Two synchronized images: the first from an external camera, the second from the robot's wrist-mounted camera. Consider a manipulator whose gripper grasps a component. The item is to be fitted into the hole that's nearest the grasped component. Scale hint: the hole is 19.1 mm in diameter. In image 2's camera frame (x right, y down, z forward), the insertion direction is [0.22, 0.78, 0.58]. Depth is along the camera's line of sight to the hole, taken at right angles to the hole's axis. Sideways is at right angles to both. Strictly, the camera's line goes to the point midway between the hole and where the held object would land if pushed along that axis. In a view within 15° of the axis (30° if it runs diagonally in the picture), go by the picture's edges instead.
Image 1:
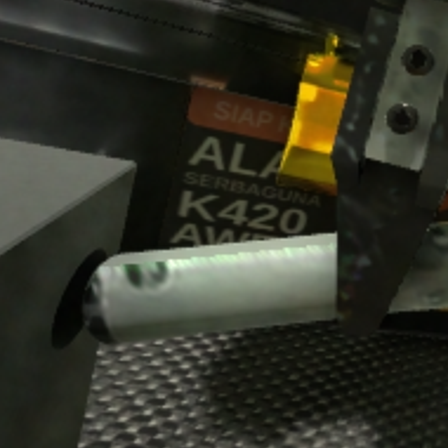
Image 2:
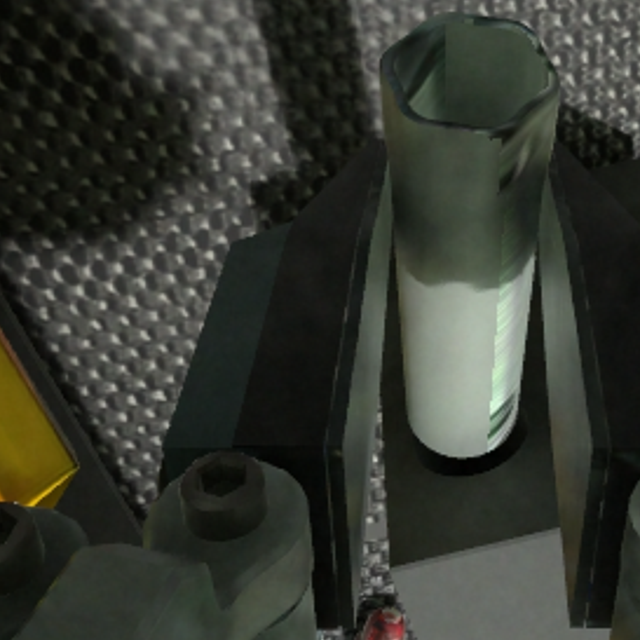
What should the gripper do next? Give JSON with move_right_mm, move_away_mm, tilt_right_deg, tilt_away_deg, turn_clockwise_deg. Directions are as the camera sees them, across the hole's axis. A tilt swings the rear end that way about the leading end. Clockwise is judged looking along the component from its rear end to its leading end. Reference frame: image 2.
{"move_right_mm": 0.2, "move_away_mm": 0.4, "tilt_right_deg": -8, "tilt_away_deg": 22, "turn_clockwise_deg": 0}
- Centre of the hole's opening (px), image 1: (81, 297)
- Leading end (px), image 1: (114, 298)
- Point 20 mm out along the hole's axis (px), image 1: (196, 309)
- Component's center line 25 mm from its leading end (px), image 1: (243, 284)
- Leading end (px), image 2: (462, 410)
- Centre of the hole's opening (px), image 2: (470, 432)
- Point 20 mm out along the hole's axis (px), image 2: (440, 337)
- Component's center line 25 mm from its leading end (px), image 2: (463, 325)
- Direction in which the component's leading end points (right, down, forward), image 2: [-0.02, 0.56, 0.83]
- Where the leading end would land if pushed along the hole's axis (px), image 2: (469, 434)
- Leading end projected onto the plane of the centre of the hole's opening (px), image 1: (82, 295)
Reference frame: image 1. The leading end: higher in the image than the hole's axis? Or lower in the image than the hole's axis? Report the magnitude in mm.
0.4 mm higher
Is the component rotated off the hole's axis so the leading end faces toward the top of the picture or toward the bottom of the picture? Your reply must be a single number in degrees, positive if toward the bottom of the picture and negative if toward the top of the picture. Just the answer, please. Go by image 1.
+12
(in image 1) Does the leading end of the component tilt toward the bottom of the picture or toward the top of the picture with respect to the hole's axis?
Down
